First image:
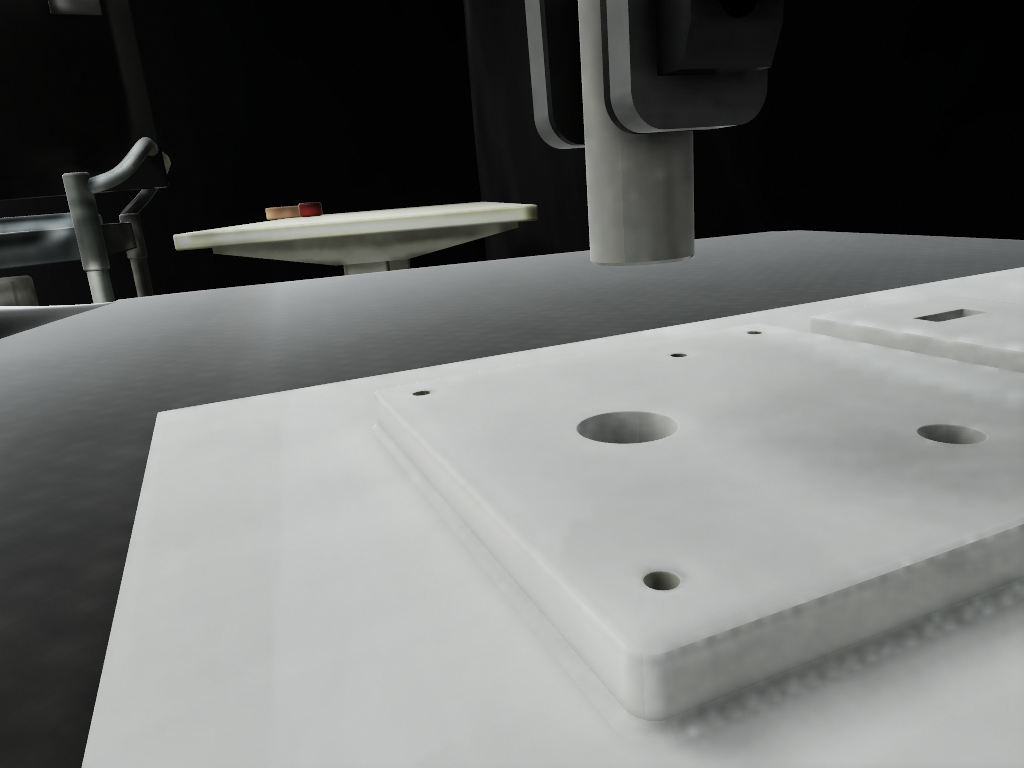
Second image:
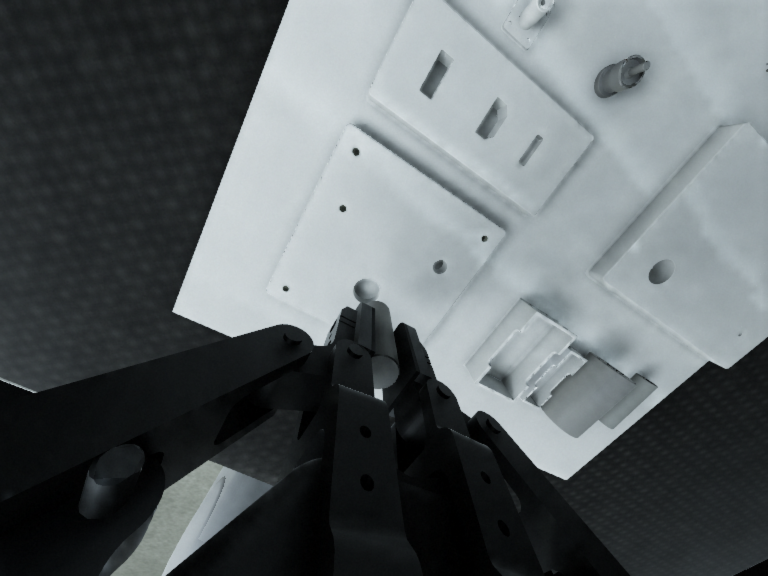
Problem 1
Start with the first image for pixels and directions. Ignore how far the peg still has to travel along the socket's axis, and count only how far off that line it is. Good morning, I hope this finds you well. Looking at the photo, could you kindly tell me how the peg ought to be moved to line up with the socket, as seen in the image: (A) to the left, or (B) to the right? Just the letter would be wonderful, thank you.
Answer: A
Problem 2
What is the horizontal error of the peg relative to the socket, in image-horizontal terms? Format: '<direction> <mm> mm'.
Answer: right 3 mm
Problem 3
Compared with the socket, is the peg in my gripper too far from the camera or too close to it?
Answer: It's too close to the camera.
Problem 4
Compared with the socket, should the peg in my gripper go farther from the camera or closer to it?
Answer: It should go farther from the camera.
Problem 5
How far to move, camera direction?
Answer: 4 mm away from the camera.
